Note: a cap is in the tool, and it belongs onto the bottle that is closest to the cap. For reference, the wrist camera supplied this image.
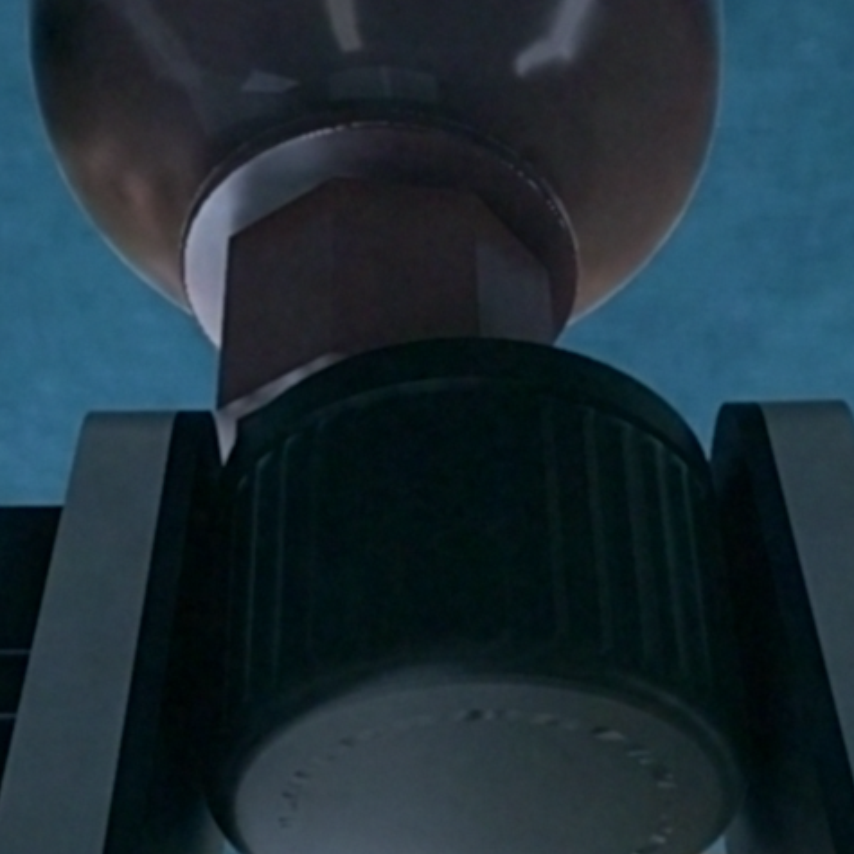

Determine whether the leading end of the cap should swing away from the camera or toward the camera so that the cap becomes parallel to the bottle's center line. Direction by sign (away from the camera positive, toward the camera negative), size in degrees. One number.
-3
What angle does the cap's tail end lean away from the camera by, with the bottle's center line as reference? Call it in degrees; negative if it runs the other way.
-3
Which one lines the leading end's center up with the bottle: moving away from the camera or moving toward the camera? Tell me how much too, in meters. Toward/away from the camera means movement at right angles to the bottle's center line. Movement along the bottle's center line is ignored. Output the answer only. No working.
0.0113 m away
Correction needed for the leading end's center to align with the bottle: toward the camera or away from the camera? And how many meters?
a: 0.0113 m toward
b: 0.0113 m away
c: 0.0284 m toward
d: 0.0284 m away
b
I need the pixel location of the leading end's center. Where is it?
(467, 518)
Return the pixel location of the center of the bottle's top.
(382, 472)
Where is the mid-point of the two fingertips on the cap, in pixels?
(471, 587)
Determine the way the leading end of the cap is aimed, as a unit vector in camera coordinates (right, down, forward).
[-0.04, -0.80, 0.59]
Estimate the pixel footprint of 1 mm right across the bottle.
14.4
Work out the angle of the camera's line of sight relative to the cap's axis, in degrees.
52
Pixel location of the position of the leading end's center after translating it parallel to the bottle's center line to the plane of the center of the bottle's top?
(463, 365)
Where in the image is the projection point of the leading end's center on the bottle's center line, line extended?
(381, 619)
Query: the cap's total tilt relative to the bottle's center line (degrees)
3
